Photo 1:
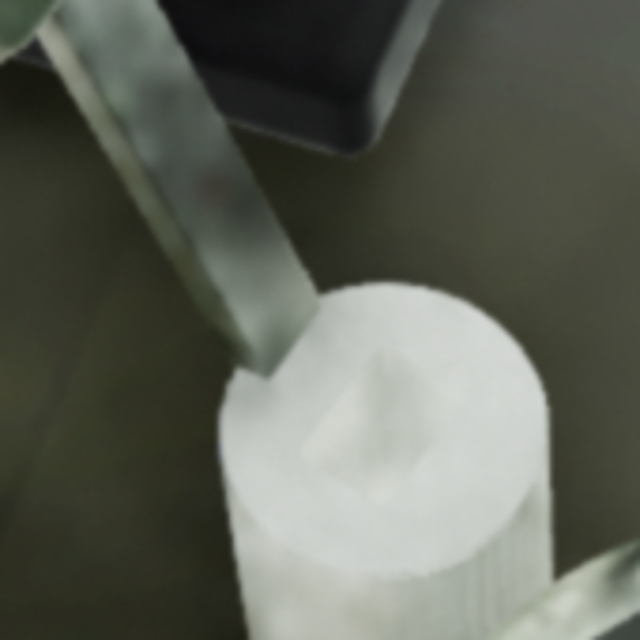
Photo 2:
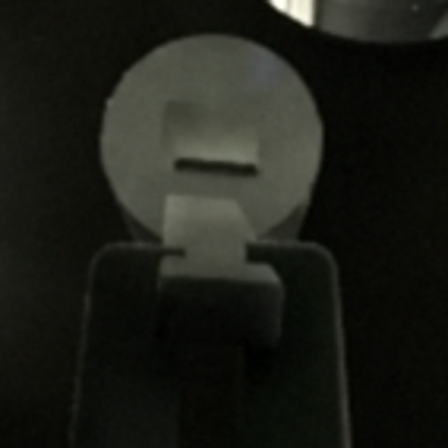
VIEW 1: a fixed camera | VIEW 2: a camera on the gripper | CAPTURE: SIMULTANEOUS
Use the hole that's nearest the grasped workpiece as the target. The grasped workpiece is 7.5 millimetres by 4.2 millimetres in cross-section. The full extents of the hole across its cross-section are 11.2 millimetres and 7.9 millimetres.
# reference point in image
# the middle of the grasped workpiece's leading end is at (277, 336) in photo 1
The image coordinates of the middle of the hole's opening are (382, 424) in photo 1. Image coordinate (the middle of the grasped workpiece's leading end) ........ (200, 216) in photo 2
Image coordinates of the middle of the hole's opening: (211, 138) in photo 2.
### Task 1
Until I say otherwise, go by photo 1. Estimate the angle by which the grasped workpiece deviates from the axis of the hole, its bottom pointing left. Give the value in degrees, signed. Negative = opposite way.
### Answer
-15
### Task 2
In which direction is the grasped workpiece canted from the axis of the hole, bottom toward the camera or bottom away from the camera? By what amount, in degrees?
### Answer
8° toward
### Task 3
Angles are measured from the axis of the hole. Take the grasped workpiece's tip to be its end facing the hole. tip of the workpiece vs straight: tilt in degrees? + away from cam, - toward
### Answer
-8°
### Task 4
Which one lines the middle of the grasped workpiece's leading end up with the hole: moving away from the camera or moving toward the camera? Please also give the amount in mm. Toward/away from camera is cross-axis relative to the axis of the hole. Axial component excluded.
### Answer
6.4 mm toward
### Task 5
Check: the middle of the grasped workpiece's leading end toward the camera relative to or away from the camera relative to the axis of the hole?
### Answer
Away
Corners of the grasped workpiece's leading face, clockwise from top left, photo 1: (284, 289), (327, 306), (271, 383), (228, 365)
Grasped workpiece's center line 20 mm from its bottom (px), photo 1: (186, 175)
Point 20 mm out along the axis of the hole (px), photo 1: (370, 285)
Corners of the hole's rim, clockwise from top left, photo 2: (164, 100), (264, 108), (258, 177), (157, 168)
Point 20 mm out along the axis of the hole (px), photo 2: (208, 87)
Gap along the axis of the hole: 3.6 mm
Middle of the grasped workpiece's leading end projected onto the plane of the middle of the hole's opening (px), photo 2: (201, 222)
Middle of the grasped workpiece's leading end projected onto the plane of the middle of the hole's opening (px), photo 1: (281, 360)
